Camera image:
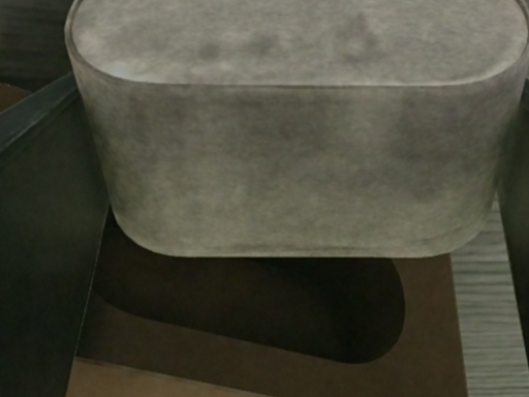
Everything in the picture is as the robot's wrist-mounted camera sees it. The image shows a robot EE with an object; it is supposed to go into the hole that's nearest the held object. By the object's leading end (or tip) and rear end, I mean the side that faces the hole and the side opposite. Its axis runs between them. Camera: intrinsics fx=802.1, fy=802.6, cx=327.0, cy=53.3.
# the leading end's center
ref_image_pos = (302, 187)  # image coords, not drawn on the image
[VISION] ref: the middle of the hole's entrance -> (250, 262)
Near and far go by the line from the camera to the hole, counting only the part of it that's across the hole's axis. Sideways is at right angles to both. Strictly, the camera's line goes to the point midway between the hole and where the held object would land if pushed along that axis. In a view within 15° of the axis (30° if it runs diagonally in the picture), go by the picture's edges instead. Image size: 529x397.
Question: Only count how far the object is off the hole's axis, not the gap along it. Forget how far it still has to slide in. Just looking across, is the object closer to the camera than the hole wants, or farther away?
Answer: farther away

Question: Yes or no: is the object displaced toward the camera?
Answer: No

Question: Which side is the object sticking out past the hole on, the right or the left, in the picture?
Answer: left

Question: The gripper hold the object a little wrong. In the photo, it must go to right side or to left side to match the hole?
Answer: Right side

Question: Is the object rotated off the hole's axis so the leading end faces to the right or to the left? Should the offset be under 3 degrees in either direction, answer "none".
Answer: right

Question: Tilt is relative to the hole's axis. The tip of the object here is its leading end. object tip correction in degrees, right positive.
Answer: -22

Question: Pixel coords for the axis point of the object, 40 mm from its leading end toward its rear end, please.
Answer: (301, 28)

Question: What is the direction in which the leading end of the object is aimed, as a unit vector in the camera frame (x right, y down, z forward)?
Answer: [-0.01, 0.74, 0.68]

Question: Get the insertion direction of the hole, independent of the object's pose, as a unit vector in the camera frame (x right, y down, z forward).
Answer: [-0.44, 0.65, 0.62]

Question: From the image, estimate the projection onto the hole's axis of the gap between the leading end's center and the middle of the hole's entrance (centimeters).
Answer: 2.71 cm

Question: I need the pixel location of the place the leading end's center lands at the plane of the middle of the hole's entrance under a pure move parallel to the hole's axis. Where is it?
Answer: (249, 257)

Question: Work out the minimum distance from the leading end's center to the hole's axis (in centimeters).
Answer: 0.12 cm
